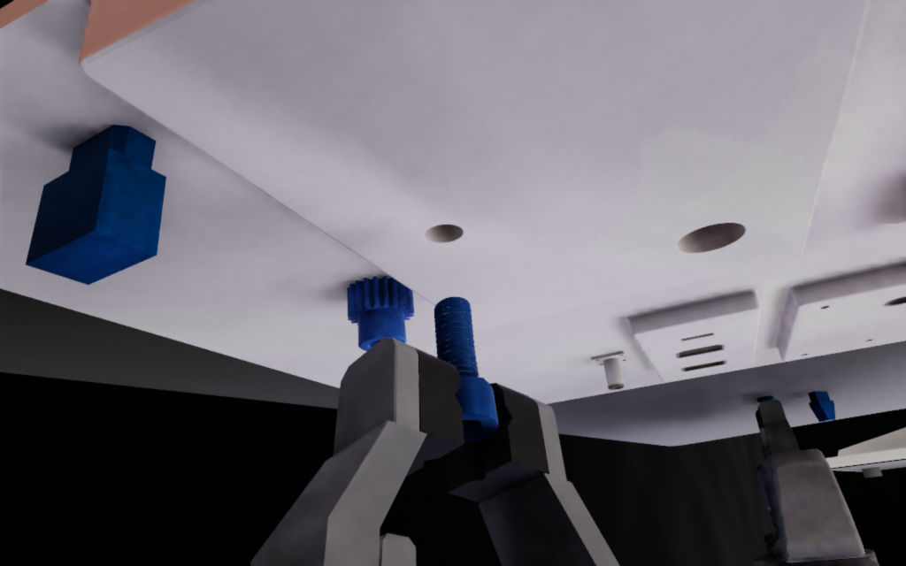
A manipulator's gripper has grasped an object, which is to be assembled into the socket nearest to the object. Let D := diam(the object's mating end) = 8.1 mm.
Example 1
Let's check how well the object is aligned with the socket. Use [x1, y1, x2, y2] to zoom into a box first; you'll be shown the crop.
[280, 150, 650, 520]
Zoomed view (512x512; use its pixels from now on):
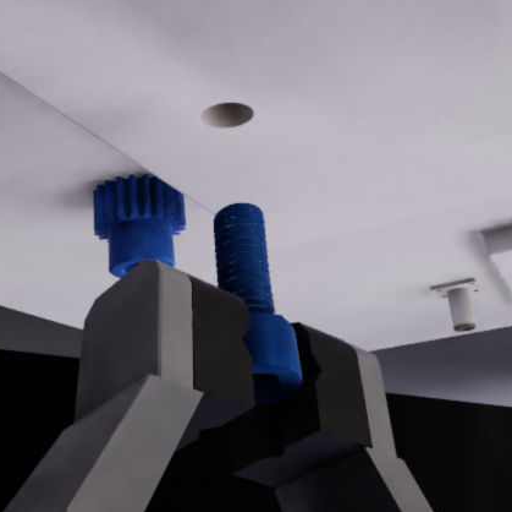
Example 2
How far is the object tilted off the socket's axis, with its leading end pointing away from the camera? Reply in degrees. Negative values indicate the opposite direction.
16
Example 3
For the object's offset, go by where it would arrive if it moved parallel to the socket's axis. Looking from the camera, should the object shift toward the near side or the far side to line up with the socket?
Far side
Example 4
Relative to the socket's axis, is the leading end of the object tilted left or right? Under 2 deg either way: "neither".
neither
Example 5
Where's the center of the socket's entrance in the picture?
(226, 116)
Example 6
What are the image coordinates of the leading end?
(238, 218)
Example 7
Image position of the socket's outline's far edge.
(228, 128)
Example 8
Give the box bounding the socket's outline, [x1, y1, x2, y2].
[200, 103, 253, 128]
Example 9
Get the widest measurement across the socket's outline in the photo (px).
53
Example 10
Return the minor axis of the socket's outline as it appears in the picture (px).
24
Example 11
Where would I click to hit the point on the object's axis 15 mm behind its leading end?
(246, 302)
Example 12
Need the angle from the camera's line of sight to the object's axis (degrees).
53
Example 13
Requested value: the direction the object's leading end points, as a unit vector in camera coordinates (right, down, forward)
[-0.08, -0.77, 0.63]
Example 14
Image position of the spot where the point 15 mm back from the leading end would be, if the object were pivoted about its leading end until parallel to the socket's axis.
(248, 313)
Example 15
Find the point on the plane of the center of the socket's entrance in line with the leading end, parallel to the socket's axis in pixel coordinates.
(226, 97)
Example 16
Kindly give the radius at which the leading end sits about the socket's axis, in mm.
7
